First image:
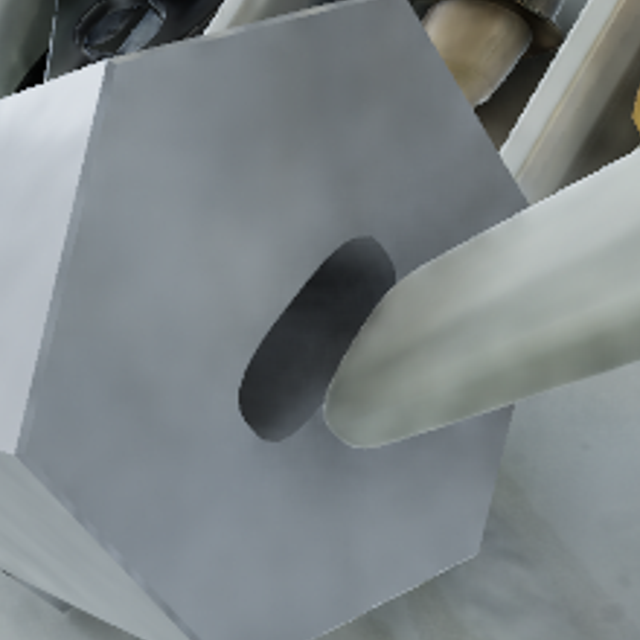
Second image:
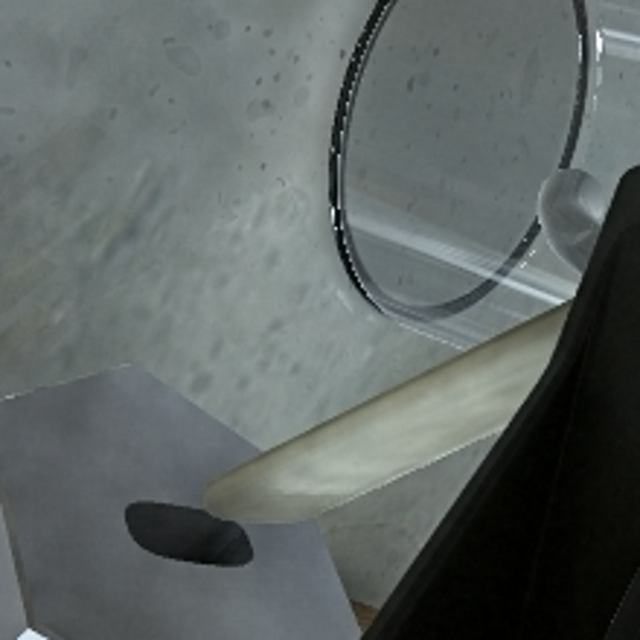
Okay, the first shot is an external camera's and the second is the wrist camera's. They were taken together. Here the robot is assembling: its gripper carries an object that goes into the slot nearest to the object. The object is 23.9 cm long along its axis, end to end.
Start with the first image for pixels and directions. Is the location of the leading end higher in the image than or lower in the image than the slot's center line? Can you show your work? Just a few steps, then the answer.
Leading end at (370,366), slot at (319,337)
Gap along the axis ≈ 7.5 mm
Pushed straight in, it lands at (295,361)
Its miss has a component of 25.0 px down in the image
Scale that way ≈ 11.38 px/mm
Offset = 25.0 / 11.38 = 2.2 mm
Answer: Lower
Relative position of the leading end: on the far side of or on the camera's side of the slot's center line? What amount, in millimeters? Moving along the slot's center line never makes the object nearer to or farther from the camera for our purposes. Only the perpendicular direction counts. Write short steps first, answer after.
The first image: leading end at (370,366), slot at (319,337)
The second image: leading end at (249,505), slot at (192,534)
Let g be the gap along the axis, d the offset away from the first image's camera, and s the offset downward in the first image
s ≈ 2.2 mm
In the first image it looks 3.9 mm out along the axis: 0.74 g + 0.67 d - 0.01 s = 3.9
In the second image it looks 2.4 mm across the axis (down is positive): -1.0 d - 0.04 s = 2.4
Solving: g = 7.6 mm, d = -2.5 mm
Answer: 2.5 mm to the camera's side
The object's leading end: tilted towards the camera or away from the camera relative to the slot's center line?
Away
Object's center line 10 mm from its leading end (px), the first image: (471,322)
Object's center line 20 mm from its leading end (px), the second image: (347,458)
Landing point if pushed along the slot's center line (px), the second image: (211,540)
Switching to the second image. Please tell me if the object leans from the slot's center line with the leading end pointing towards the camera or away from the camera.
Away
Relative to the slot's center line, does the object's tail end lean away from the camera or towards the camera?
Towards
